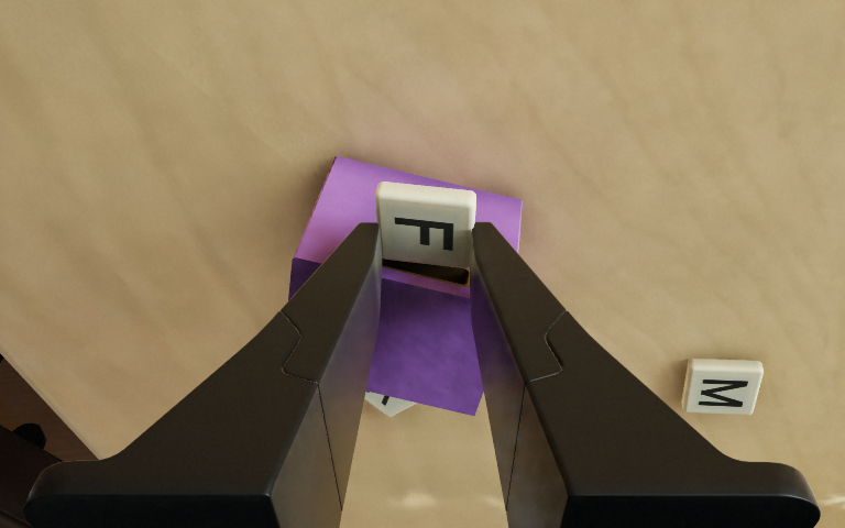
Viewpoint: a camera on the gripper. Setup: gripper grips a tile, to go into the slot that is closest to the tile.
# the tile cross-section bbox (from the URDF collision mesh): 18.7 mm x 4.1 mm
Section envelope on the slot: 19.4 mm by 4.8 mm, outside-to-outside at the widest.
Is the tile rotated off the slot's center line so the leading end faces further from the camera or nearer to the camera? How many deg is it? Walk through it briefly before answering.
Leading end at (426, 257)
10 mm back along its center line: (425, 224)
If it were straight, that would be at (435, 220)
The difference has a component of 5.1 px nearer to the camera
At about 3.22 px/mm, that's 5.1 / 3.22 = 1.6 mm
Its tail end leans asin(1.6 / 10) = 9° that way, so its leading end points further from the camera
Answer: further, 9 degrees

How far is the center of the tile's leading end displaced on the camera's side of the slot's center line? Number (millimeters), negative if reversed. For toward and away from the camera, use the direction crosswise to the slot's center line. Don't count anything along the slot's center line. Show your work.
Leading end at (426, 257), slot at (422, 266)
Gap along the axis ≈ 2.9 mm
Pushed straight in, it lands at (423, 268)
Its miss has a component of 1.2 px nearer to the camera
Scale that way ≈ 3.25 px/mm
Offset = 1.2 / 3.25 = 0.4 mm
Answer: 0.4

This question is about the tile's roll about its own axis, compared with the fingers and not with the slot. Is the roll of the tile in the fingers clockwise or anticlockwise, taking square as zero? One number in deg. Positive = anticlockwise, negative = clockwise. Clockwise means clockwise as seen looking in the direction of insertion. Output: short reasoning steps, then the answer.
Across its leading end, its midline runs from (380, 252) to (472, 263)
Square in the fingers, that would run from (379, 257) to (472, 258)
So it's rolled about 9° clockwise
Answer: -9
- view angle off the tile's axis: 41 degrees
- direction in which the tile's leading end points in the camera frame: [0.01, 0.65, 0.76]
